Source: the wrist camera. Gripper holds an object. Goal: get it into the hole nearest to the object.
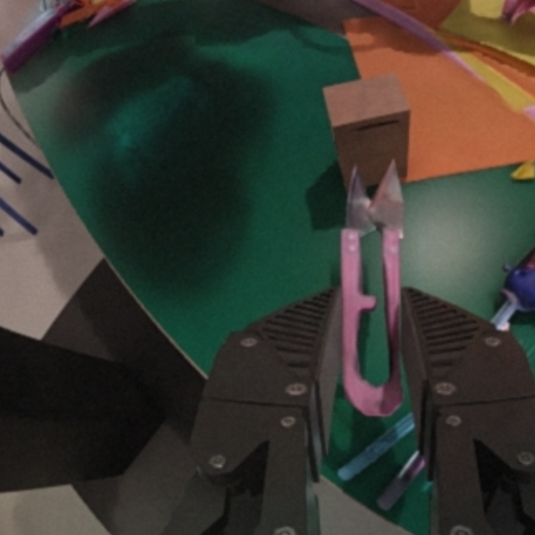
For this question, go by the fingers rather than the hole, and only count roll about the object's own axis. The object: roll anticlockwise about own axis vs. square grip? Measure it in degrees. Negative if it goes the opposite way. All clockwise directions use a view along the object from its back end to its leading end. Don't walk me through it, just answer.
6
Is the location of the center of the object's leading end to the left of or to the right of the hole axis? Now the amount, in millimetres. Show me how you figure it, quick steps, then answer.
Leading end at [374, 160], hole at [374, 125]
Gap along the axis ≈ 24.4 mm
Pushed straight in, it lands at [363, 125]
Its miss has a component of 9.8 px to the left
Scale that way ≈ 1.82 px/mm
Offset = 9.8 / 1.82 = 5.4 mm
Answer: left, 5.4 mm
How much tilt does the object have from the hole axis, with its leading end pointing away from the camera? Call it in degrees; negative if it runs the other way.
9
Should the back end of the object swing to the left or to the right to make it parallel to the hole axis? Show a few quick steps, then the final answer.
Leading end at [374, 160]
50 mm back along its center line: [375, 246]
If it were straight, that would be at [402, 247]
The difference has a component of 24.4 px to the left
At about 2.23 px/mm, that's 24.4 / 2.23 = 10.9 mm
Its back end leans asin(10.9 / 50) = 13° that way, so its leading end points to the right
Answer: right
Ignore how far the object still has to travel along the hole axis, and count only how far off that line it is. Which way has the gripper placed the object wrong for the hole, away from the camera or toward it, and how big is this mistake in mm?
Toward the camera, 2.9 mm.
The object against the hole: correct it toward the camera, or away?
away
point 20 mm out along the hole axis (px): [383, 153]
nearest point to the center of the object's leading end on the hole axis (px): [385, 160]
